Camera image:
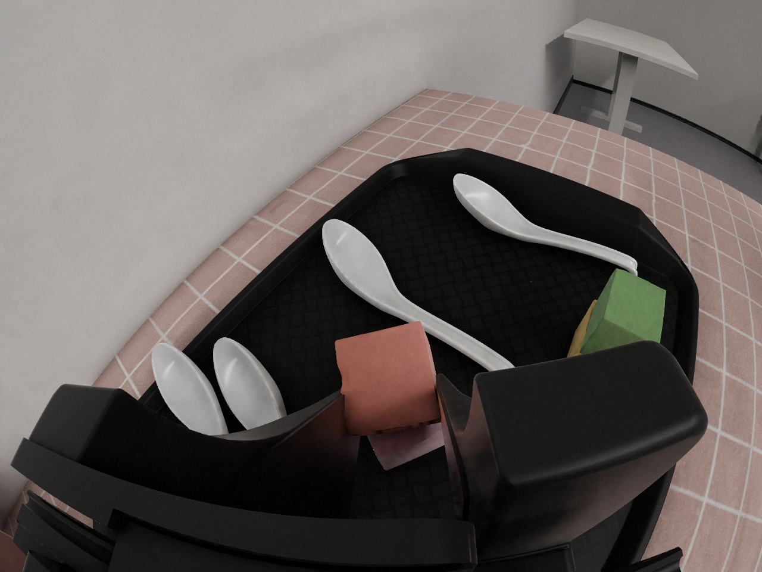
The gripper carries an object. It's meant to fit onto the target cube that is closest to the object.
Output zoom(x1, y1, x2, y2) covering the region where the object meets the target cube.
zoom(280, 300, 480, 500)
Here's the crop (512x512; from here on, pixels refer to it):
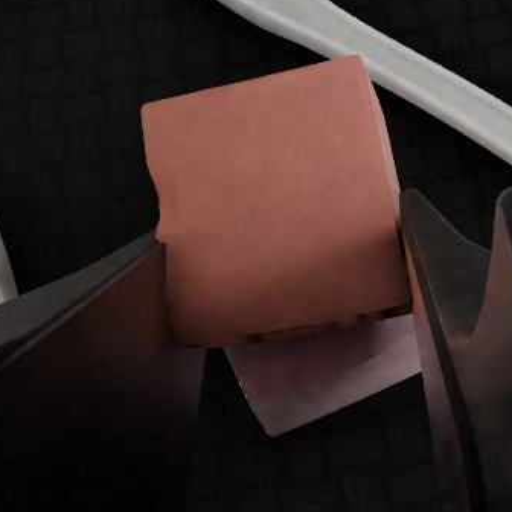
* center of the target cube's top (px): (302, 288)
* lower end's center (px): (308, 228)
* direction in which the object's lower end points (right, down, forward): [0.24, 0.41, 0.88]
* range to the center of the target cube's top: 15.4 cm
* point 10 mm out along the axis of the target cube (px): (297, 271)
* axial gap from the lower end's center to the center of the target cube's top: 6.7 mm
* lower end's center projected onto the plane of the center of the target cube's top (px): (311, 241)
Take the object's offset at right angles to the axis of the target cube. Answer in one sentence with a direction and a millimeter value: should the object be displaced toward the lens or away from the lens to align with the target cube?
It should be displaced 8.3 mm toward the lens.
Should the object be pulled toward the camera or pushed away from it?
pulled
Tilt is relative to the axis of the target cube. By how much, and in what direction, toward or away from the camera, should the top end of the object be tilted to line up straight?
12.2° away from the camera
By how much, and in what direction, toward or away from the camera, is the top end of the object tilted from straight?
12.2° toward the camera
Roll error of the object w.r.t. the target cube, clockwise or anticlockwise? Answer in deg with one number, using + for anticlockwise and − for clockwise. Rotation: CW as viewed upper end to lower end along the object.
-15.8
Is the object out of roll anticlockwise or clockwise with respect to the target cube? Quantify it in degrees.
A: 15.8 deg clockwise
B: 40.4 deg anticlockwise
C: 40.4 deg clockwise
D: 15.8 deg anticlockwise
A
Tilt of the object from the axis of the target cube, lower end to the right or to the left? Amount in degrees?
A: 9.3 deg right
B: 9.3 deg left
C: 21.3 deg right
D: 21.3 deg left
A
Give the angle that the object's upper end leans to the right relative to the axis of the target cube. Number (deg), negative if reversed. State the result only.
-9.3
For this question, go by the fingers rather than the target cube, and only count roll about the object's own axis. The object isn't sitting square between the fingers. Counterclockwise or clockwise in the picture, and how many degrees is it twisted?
Counterclockwise, 5.7°
